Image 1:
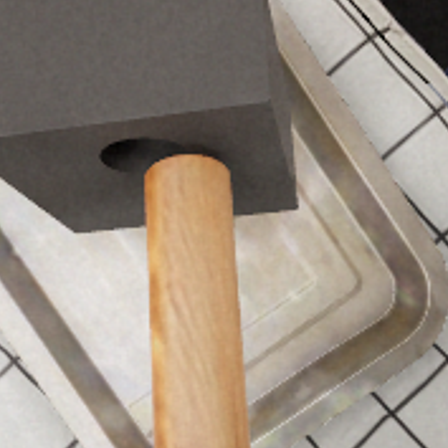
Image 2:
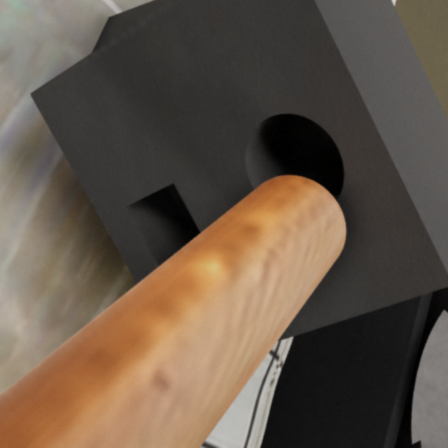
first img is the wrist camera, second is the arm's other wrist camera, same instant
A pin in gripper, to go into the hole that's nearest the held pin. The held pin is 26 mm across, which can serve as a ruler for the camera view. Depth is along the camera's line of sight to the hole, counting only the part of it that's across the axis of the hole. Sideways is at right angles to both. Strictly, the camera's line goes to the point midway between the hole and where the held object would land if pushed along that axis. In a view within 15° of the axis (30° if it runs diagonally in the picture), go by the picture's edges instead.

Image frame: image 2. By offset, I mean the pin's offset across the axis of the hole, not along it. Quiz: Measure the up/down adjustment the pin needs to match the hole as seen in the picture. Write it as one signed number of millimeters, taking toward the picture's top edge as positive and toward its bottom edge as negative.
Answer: +11.8 mm
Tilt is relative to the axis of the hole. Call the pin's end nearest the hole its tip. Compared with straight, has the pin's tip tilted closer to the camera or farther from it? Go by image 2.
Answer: Farther from the camera.
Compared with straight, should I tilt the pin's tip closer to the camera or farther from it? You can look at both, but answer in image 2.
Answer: Closer to the camera.
